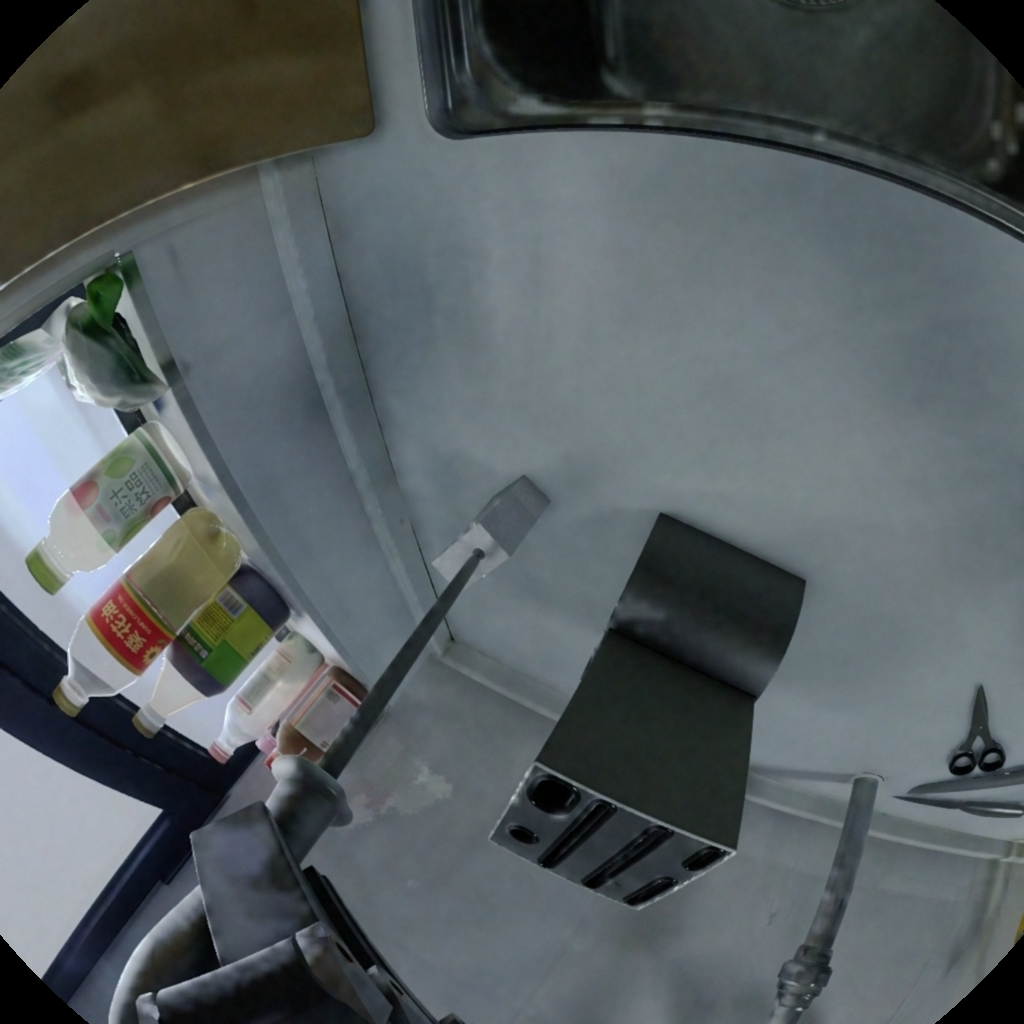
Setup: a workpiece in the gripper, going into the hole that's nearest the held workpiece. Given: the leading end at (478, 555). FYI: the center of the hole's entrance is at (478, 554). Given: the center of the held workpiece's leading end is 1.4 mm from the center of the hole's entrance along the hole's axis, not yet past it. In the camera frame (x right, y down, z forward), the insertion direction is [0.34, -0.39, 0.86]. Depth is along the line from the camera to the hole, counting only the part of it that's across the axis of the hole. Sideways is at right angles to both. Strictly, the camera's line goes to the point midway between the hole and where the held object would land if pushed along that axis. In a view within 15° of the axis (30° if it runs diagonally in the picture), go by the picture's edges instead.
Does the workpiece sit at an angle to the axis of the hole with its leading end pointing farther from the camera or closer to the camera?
Farther

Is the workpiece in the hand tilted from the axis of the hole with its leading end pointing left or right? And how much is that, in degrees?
Left, 3 deg

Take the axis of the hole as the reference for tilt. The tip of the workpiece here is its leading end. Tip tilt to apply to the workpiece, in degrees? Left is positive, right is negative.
-3°
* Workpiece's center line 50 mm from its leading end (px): (451, 592)
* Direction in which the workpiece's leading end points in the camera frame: [0.21, -0.32, 0.92]
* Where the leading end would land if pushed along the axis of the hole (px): (478, 554)
